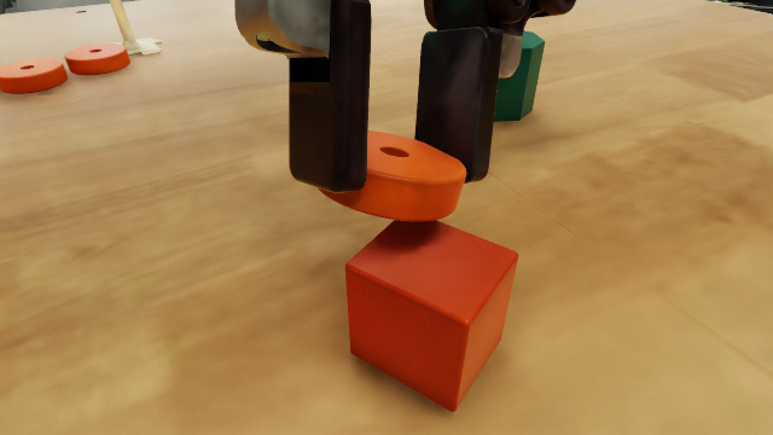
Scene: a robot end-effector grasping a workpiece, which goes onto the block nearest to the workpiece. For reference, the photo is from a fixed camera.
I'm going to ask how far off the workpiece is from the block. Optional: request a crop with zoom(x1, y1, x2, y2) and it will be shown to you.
zoom(250, 20, 630, 400)
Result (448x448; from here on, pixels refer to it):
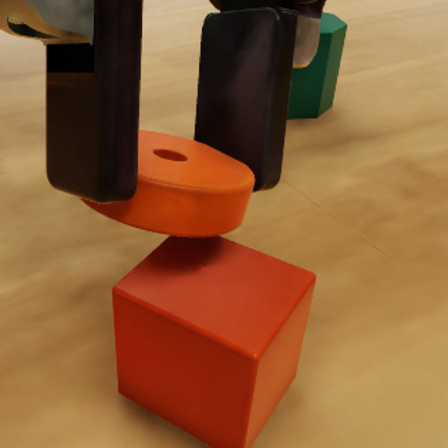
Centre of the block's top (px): [215, 278]
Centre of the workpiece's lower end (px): [158, 199]
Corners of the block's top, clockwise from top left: [108, 287], [183, 219], [319, 270], [258, 359]
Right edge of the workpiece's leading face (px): [242, 217]
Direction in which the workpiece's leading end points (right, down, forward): [-0.20, 0.90, 0.40]
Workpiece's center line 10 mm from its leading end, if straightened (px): [158, 157]
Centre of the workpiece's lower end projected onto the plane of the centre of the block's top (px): [158, 235]
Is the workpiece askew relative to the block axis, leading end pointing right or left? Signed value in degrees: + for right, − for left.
-11
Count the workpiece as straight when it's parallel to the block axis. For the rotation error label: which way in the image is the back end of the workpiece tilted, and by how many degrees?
Right, 11°
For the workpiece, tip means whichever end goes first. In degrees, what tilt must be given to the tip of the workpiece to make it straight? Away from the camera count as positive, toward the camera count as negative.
+13°
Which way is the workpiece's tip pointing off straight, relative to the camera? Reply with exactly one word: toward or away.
toward
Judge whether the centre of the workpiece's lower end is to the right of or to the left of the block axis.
Left
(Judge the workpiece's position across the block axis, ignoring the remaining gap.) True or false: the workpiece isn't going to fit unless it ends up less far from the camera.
True
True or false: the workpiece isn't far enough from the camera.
False
